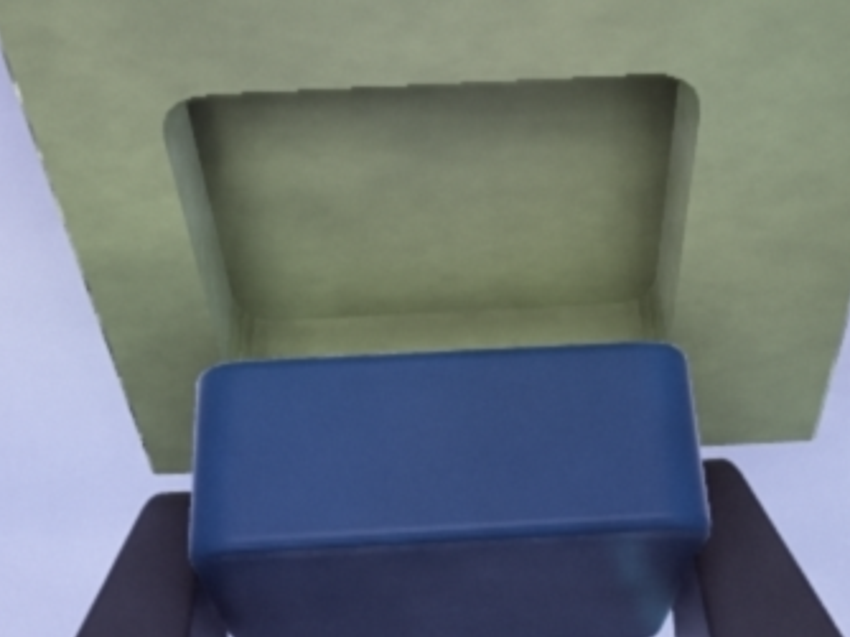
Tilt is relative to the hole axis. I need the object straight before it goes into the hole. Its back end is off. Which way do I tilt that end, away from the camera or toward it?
Toward the camera.
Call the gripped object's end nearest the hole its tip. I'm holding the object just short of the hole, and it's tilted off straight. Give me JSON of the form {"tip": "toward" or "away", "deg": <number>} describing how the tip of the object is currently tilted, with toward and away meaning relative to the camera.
{"tip": "toward", "deg": 11}
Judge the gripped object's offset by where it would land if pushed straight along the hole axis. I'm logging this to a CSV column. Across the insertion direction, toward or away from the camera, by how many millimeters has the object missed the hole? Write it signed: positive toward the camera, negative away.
-12.1
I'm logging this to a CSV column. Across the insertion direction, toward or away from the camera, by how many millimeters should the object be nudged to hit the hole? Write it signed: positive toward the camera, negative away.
12.1
